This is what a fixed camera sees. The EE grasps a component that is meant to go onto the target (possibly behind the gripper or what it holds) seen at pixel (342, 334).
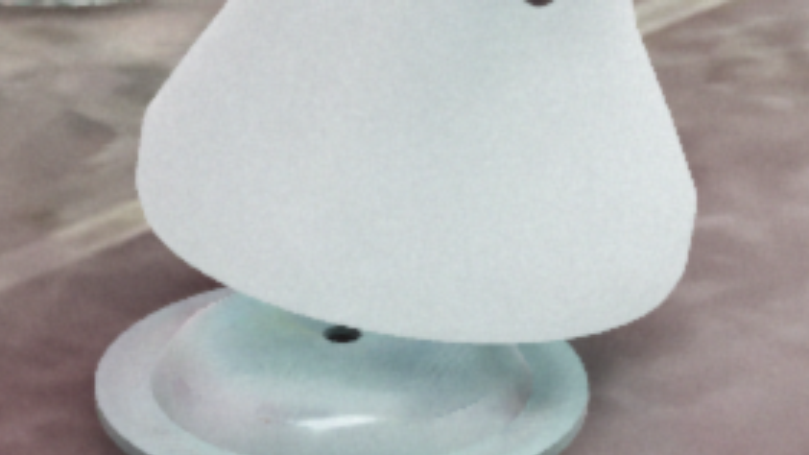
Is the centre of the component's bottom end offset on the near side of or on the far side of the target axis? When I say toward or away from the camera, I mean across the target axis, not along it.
far side
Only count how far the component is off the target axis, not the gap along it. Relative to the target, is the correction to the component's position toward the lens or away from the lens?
Toward the lens
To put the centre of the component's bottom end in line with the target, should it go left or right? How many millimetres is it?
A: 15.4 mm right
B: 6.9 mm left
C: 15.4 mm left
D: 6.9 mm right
B
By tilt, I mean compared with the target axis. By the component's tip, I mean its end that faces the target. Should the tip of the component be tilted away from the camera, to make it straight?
Yes
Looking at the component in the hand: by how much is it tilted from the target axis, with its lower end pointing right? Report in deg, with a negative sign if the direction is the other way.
-7
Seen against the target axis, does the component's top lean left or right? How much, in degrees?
7° right
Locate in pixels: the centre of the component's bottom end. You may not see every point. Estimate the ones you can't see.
(410, 229)
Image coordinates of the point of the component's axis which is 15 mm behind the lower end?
(430, 96)
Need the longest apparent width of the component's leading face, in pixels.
551
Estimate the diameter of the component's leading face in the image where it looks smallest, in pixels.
208
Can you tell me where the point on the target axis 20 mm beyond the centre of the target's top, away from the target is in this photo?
(343, 155)
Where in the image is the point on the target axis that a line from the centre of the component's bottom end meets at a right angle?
(342, 291)
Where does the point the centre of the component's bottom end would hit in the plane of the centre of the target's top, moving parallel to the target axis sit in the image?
(409, 271)
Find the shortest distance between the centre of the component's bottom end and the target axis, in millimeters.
16.5
